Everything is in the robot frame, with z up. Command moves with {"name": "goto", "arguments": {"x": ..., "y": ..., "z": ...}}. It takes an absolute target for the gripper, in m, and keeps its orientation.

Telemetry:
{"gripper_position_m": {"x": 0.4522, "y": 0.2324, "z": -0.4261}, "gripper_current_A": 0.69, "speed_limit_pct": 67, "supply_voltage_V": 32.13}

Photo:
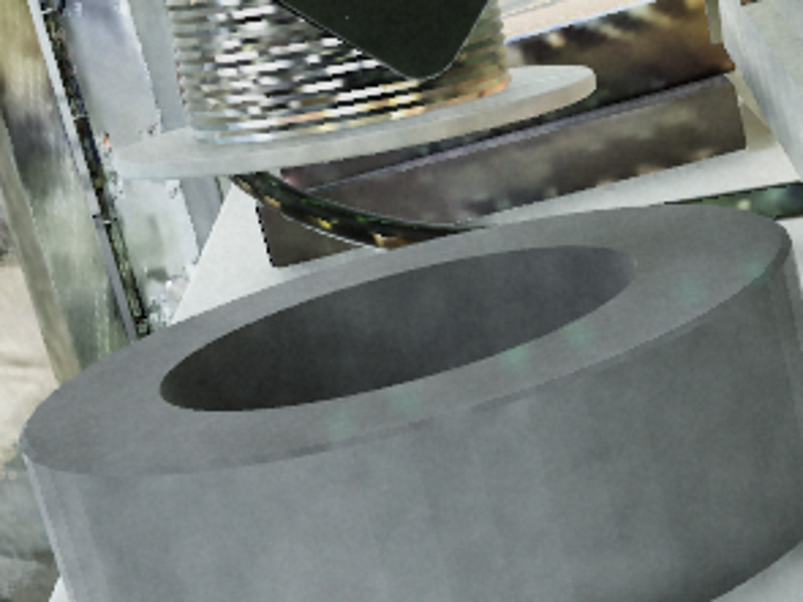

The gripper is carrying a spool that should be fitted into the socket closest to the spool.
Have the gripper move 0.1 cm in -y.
{"name": "goto", "arguments": {"x": 0.4522, "y": 0.2314, "z": -0.4261}}
